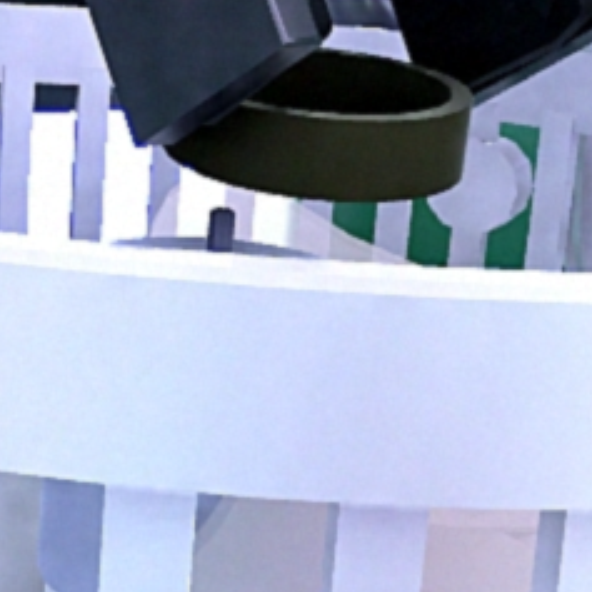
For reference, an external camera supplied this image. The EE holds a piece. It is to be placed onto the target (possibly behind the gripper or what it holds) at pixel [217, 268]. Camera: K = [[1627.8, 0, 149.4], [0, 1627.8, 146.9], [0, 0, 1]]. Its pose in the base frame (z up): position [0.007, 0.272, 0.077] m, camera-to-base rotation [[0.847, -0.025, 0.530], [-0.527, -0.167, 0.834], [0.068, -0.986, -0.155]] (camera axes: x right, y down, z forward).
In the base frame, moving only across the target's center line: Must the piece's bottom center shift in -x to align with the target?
yes
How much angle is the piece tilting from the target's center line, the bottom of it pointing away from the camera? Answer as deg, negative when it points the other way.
+7
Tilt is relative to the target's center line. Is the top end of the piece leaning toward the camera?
Yes
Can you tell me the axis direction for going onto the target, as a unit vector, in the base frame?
[0.00, 0.00, -1.00]
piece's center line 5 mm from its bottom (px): (317, 104)
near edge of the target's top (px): (209, 306)
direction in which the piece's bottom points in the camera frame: [-0.08, 0.96, 0.28]
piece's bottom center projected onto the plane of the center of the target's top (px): (302, 266)
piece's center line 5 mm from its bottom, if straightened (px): (316, 102)
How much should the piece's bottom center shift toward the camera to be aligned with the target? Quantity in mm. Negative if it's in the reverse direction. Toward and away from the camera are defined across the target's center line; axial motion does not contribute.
+4.1
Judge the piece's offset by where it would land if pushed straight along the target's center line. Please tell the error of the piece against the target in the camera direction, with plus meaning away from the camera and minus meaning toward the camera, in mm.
+4.1 mm
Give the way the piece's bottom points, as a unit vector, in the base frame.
[0.06, 0.11, -0.99]
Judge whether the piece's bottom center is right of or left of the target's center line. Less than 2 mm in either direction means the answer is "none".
right
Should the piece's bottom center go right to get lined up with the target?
no
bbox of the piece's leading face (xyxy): [162, 114, 461, 202]
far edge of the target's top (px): (223, 237)
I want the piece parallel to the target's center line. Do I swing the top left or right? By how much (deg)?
left, 1 degree
